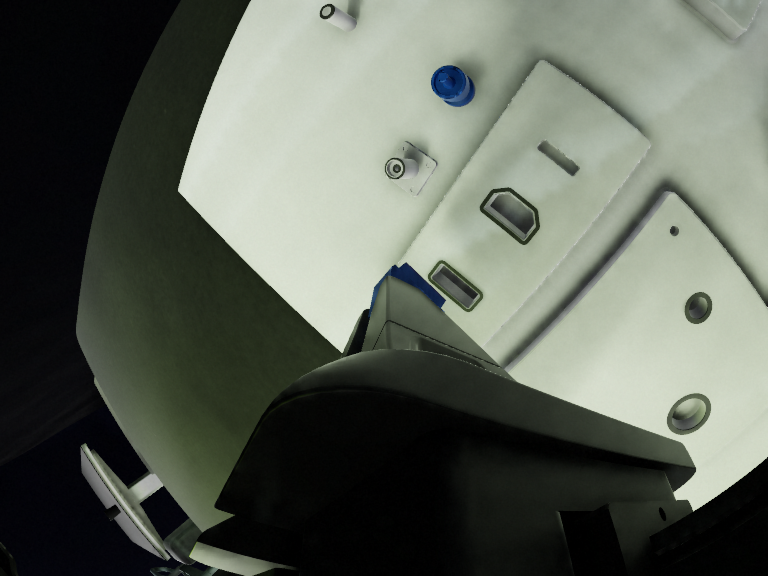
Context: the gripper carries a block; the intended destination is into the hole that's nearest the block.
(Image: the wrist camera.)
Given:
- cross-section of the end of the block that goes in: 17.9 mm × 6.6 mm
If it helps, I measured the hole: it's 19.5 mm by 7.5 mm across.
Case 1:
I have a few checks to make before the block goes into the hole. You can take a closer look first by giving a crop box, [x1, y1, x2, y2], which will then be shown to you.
[370, 210, 510, 350]
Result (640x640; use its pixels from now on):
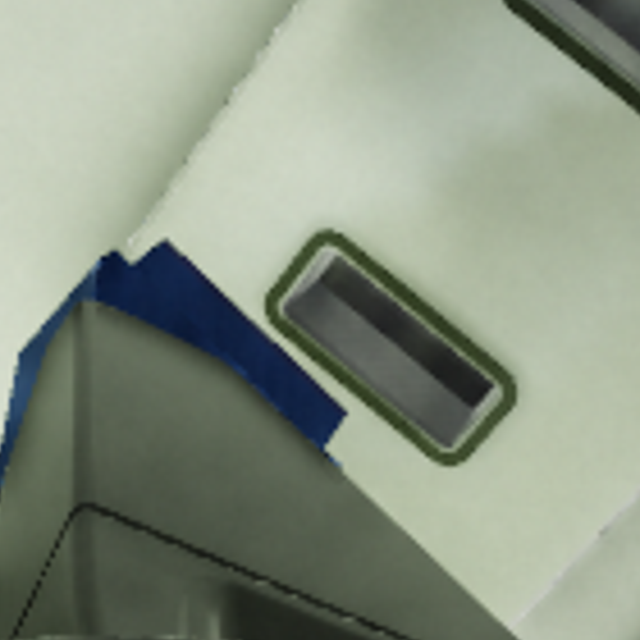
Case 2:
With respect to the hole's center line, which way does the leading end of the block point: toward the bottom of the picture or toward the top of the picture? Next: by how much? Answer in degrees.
2.7° up
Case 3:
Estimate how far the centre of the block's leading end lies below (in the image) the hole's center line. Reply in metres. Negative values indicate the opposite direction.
-0.0077
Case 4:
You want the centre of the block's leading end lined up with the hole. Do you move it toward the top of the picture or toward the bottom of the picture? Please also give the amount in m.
0.0077 m down
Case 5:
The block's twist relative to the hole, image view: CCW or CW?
CW
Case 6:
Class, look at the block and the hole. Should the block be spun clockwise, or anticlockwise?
anticlockwise
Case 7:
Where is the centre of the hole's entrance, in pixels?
(389, 349)
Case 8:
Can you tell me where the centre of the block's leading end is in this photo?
(228, 354)
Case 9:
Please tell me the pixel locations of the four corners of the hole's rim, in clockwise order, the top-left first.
(328, 247), (500, 390), (448, 451), (280, 310)
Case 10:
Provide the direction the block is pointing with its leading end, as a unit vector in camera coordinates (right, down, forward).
[0.40, -0.34, 0.85]
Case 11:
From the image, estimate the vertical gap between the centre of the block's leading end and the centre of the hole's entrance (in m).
0.0291
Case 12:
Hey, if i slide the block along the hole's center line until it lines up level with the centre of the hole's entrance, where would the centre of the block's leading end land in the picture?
(343, 258)
